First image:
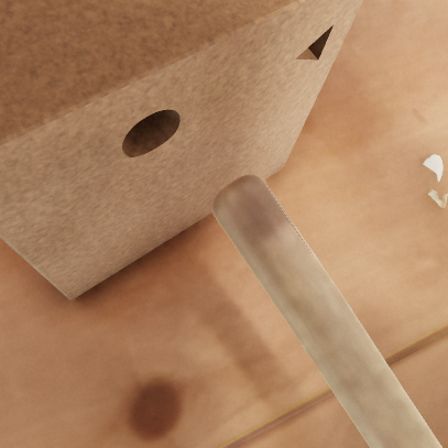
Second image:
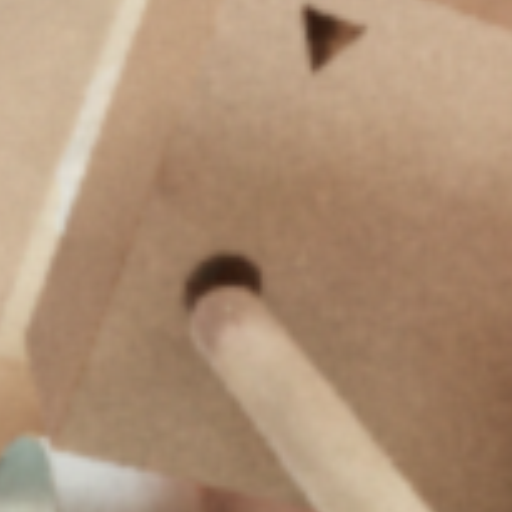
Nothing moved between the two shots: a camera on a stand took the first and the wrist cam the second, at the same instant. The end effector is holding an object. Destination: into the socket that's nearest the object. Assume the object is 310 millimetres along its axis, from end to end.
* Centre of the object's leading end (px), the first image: [229, 184]
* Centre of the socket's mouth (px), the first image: [152, 134]
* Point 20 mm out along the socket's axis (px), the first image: [209, 210]
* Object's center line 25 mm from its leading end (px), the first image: [303, 294]
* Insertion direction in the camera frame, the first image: [-0.60, -0.79, 0.12]
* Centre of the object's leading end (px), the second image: [219, 311]
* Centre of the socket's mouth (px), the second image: [224, 292]
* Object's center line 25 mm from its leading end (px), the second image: [281, 393]
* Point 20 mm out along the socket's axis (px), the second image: [248, 346]
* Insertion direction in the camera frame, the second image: [-0.35, -0.49, 0.80]
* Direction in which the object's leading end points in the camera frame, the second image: [-0.50, -0.52, 0.69]
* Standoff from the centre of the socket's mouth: 2.0 cm
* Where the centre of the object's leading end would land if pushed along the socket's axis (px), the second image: [197, 259]
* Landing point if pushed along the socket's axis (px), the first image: [169, 106]

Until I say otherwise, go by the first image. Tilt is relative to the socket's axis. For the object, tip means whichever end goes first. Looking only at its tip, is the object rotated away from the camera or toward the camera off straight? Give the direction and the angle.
Toward the camera, 10°

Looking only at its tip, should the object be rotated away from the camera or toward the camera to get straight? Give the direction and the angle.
Away from the camera, 10°

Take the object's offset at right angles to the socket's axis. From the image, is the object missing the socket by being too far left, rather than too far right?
No

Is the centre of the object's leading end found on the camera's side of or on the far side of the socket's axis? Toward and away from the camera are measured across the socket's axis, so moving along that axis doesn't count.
Camera's side

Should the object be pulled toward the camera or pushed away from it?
pushed

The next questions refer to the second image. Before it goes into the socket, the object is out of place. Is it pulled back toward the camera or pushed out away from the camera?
Pulled back

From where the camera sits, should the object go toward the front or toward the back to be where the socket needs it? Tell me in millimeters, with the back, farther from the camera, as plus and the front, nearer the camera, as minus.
+7 mm

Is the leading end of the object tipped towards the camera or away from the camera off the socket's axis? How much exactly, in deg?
7° towards

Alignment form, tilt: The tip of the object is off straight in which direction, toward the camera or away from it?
The tip is off straight by 7° toward the camera.
